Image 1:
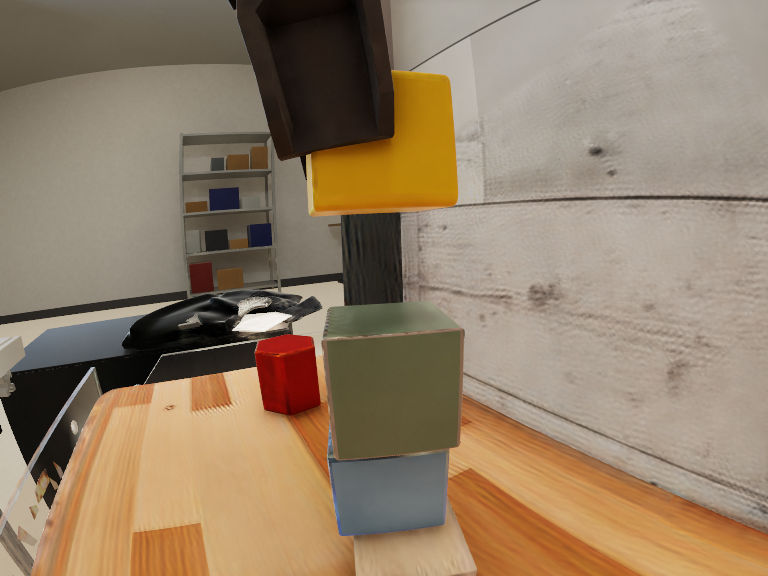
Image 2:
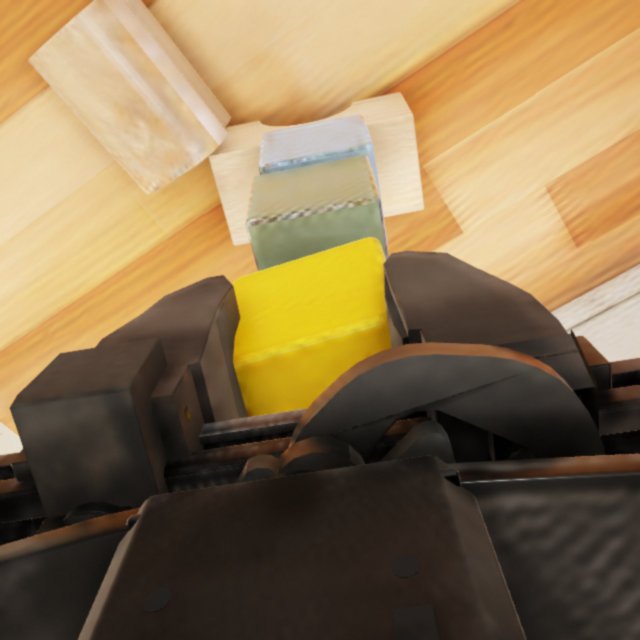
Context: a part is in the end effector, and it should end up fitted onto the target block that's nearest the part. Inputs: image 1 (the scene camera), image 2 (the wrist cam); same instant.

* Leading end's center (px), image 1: (374, 211)
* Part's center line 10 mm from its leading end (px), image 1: (372, 168)
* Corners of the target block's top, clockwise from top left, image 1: (327, 306), (432, 299), (466, 328), (319, 338)

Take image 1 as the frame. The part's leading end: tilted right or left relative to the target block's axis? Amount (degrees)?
1 degree right

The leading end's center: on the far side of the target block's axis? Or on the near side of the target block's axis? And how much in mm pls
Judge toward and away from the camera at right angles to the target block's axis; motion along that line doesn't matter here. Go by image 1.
0.3 mm to the near side
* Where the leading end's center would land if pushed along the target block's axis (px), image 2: (322, 262)
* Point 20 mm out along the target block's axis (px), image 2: (327, 314)

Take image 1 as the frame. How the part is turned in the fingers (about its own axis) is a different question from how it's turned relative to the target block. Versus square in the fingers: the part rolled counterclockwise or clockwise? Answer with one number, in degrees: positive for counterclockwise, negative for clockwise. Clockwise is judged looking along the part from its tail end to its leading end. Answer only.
9
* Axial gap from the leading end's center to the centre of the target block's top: 24.6 mm
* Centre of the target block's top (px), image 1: (386, 315)
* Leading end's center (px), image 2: (326, 319)

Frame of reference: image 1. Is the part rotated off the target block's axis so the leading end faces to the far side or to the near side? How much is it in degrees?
0 degrees
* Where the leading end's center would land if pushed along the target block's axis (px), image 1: (379, 316)
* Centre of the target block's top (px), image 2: (324, 269)

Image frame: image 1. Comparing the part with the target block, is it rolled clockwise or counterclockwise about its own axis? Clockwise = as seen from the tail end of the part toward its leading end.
Counterclockwise
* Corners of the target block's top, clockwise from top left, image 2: (243, 222), (380, 196), (398, 312), (273, 334)
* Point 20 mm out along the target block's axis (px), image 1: (383, 230)

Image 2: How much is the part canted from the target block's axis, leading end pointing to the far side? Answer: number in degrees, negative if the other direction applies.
1
